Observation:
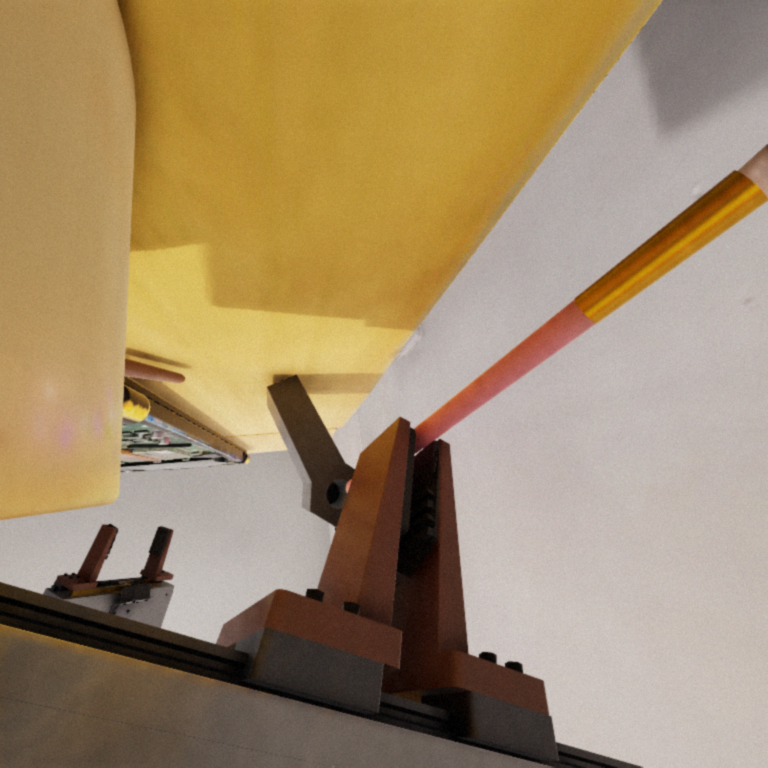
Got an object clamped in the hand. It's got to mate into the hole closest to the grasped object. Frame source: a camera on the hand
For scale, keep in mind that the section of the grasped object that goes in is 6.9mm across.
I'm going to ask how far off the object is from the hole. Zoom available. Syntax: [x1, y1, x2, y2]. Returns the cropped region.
[320, 440, 420, 540]
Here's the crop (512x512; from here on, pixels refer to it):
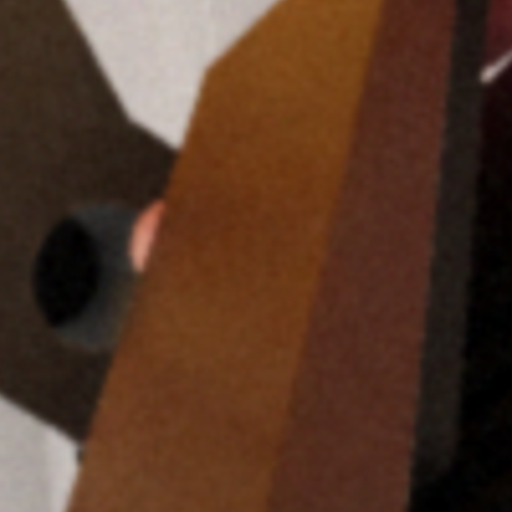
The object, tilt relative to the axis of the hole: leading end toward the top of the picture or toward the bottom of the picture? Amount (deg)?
Unclear from this view: somewhere between 24° up and 52° down. A closer look or another angle would help.
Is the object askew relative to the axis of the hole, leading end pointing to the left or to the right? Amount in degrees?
Unclear from this view: somewhere between 48° left and 29° right. A closer look or another angle would help.
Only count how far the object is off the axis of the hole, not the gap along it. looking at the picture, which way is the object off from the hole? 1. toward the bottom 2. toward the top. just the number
2
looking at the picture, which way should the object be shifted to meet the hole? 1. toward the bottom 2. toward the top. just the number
1
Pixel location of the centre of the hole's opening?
(102, 275)
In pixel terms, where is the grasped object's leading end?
(155, 257)
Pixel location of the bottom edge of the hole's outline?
(99, 349)
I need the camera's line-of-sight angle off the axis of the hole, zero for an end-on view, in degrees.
11
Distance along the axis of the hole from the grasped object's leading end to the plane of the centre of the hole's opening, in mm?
Hard to tell when looking along the axis: probably 0 to 11 mm. A side view would help.
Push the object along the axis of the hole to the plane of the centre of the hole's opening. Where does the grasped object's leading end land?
(152, 257)
